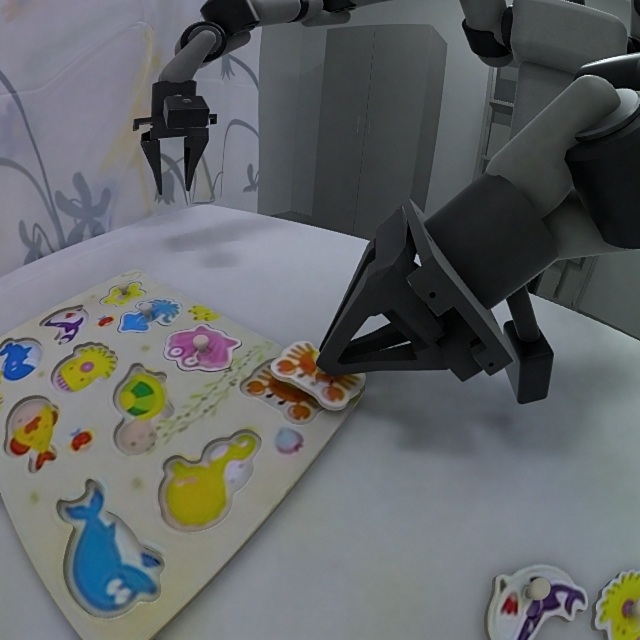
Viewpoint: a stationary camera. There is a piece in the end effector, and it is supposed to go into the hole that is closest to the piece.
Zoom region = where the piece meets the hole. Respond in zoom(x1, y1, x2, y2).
zoom(190, 230, 470, 510)
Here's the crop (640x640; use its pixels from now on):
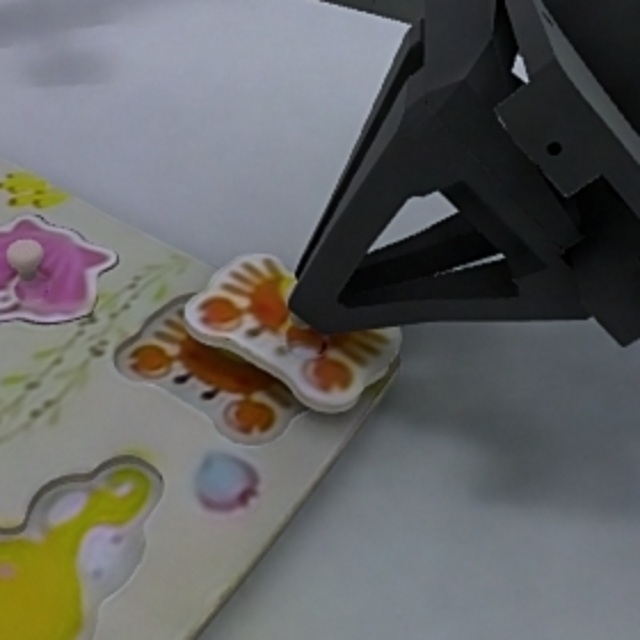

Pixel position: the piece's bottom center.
[292, 330]

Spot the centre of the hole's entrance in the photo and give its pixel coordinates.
[223, 362]

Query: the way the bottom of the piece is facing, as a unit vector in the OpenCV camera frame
[-0.17, 0.81, 0.56]

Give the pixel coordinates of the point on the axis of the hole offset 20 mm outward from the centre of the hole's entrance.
[224, 310]

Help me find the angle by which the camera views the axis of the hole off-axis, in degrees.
45 degrees

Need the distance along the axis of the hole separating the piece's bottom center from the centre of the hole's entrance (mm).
7 mm

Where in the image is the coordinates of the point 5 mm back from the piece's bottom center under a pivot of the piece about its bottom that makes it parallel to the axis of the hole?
[293, 317]

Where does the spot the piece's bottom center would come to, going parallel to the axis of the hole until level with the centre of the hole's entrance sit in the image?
[290, 348]

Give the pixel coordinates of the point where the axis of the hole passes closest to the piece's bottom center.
[223, 344]

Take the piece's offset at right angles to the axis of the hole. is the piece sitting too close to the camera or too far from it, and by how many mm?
too far from the camera, 8 mm

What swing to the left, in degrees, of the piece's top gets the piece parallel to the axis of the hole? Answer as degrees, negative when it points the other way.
5

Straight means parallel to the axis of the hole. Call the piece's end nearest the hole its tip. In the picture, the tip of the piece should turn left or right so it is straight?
right

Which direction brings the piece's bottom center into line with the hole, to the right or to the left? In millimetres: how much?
left, 19 mm
